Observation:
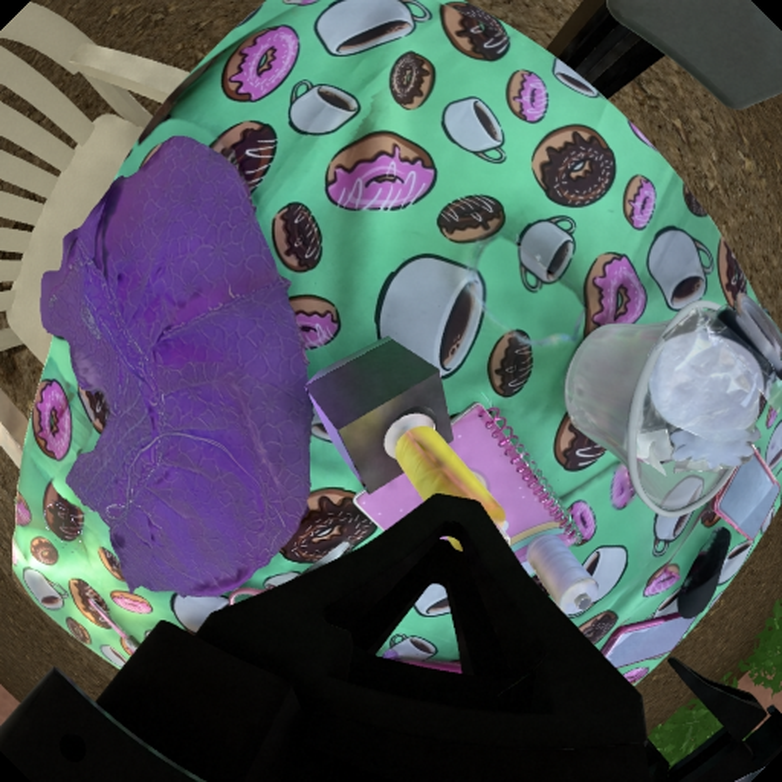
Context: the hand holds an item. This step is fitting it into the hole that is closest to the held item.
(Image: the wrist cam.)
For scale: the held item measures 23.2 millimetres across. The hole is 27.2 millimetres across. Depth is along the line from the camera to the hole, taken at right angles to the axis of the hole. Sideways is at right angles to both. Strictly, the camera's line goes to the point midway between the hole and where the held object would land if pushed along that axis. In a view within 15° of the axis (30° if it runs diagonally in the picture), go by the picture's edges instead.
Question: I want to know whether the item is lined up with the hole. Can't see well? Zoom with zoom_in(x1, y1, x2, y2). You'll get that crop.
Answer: zoom_in(340, 350, 510, 520)
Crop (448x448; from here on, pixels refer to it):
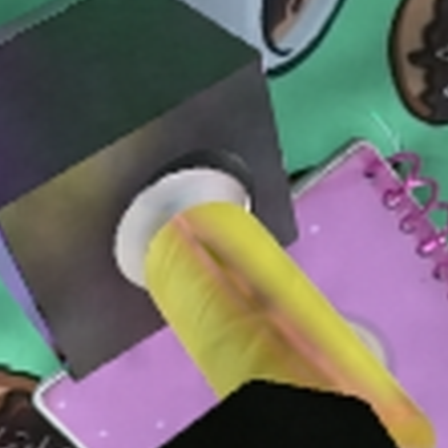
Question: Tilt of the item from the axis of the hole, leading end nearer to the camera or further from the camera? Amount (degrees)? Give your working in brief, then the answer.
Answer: Leading end at (182, 230)
30 mm back along its center line: (272, 349)
If it were straight, that would be at (299, 342)
The difference has a component of 12.1 px nearer to the camera
At about 4.03 px/mm, that's 12.1 / 4.03 = 3.0 mm
Its back end leans asin(3.0 / 30) = 6° that way, so its leading end points further from the camera
So: Further, 6°
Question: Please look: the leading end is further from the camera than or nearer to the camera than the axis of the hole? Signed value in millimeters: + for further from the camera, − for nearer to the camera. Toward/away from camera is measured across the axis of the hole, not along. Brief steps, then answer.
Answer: Leading end at (182, 230), hole at (188, 222)
Gap along the axis ≈ 5.8 mm
Pushed straight in, it lands at (163, 211)
Its miss has a component of 25.8 px nearer to the camera
Scale that way ≈ 4.21 px/mm
Offset = 25.8 / 4.21 = 6.1 mm
So: -6.1
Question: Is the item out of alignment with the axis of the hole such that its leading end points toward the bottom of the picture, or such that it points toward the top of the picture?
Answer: Up
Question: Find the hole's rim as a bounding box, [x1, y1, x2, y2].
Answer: [117, 149, 255, 290]
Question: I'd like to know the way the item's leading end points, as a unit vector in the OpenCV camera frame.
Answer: [-0.36, -0.44, 0.82]
